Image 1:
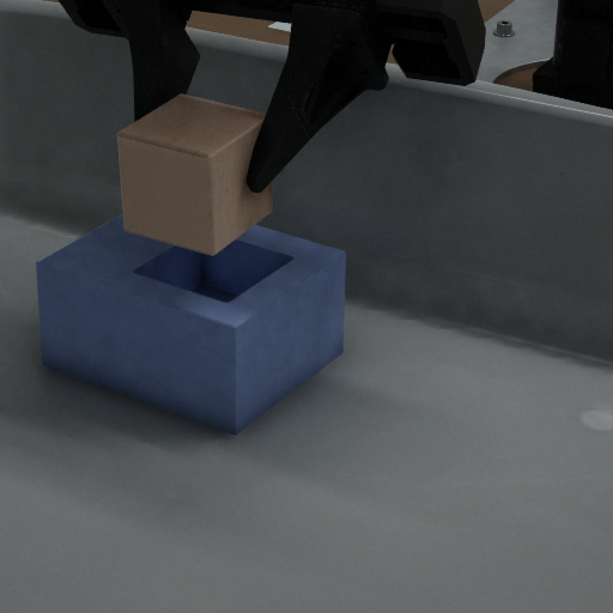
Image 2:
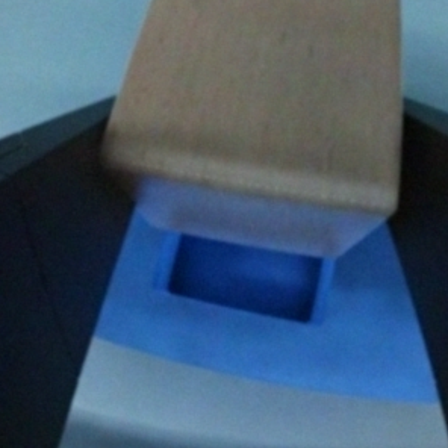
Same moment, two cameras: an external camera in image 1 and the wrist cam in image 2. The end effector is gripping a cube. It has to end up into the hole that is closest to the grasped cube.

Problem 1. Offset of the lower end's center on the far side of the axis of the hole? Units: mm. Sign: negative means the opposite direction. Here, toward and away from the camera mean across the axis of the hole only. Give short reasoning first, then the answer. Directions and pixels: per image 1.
Lower end at [199, 222], hole at [214, 264]
Gap along the axis ≈ 25.7 mm
Pushed straight in, it lands at [199, 277]
Its miss has a component of 12.6 px to the near side
Scale that way ≈ 1.06 px/mm
Offset = 12.6 / 1.06 = 11.9 mm
Final answer: -11.9
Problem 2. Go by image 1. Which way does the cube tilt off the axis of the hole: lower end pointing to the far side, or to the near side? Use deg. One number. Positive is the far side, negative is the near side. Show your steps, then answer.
If it were straight, the cube would be seen about 65° from end-on
It's seen about 63° from end-on
Its rear end leans 65 - 63 = 2° to the near side, so its lower end points to the far side
Final answer: +2
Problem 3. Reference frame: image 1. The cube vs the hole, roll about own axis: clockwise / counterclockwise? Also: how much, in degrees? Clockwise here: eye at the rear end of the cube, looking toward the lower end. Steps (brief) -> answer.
Across its lower end, its midline runs from [154, 210] to [244, 234]
Matched to the hole, that would run from [155, 209] to [243, 235]
So it's rolled about 2° counterclockwise
Final answer: Counterclockwise, 2 deg
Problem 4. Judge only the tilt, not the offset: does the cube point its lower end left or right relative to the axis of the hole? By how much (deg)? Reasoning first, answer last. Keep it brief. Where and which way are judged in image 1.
Lower end at [199, 222]
30 mm back along its center line: [195, 156]
If it were straight, that would be at [198, 155]
The difference has a component of 2.4 px left
At about 2.46 px/mm, that's 2.4 / 2.46 = 1.0 mm
Its rear end leans asin(1.0 / 30) = 2° that way, so its lower end points right
Final answer: Right, 2 deg
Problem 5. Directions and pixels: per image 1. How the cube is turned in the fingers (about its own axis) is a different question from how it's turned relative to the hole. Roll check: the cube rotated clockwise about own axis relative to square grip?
Yes
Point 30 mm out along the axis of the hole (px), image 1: [213, 200]
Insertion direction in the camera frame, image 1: [-0.02, 0.88, 0.47]
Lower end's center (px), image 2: [259, 154]
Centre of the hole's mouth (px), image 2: [254, 225]
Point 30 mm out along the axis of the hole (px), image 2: [256, 203]
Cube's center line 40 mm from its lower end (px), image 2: [267, 69]
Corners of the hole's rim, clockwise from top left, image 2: [193, 127], [352, 159], [322, 328], [149, 290]
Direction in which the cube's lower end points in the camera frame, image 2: [0.05, 0.44, 0.90]
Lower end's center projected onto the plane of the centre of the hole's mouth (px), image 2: [257, 181]
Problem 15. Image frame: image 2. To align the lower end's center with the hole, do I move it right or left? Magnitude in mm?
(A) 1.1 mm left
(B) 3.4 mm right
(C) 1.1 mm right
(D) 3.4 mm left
A
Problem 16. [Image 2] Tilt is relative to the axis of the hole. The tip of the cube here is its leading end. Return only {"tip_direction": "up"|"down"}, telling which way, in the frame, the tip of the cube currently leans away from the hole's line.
{"tip_direction": "down"}
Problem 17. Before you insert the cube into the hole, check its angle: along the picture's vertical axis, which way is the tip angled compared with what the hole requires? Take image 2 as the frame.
Down
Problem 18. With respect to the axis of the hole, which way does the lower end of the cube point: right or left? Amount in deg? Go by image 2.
Left, 1 deg
